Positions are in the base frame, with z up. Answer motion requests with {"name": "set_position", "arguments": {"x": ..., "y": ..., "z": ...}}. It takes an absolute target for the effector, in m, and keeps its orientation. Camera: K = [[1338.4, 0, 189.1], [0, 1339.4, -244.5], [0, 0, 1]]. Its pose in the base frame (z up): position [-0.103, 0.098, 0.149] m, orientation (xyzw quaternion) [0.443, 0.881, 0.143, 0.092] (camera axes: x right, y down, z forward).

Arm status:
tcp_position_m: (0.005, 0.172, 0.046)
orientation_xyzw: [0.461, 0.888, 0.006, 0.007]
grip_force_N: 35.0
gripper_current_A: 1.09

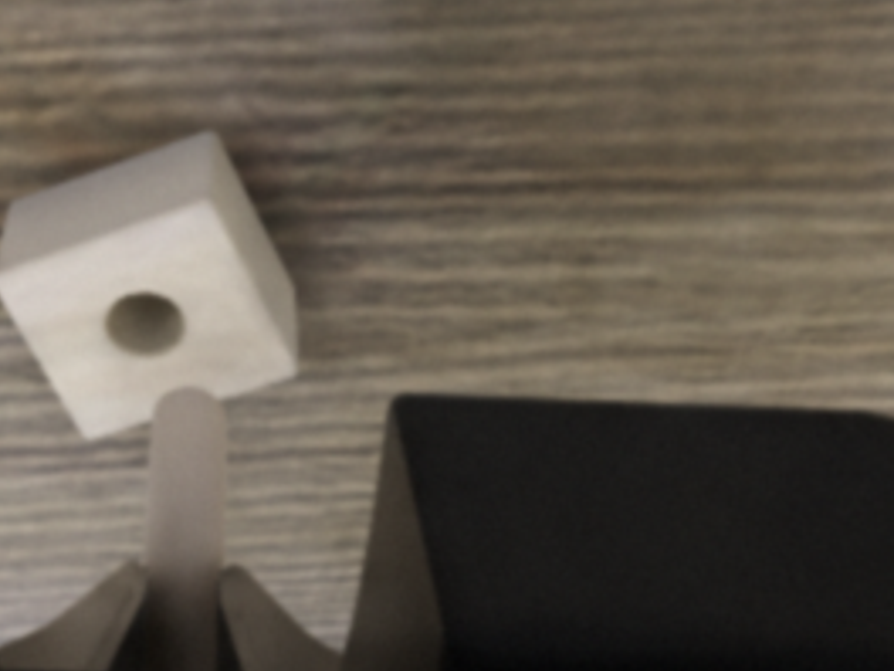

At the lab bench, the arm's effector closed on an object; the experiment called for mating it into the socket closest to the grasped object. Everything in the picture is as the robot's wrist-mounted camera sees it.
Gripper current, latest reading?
1.09 A
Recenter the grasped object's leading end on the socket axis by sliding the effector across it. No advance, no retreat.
{"name": "set_position", "arguments": {"x": 0.004, "y": 0.164, "z": 0.046}}
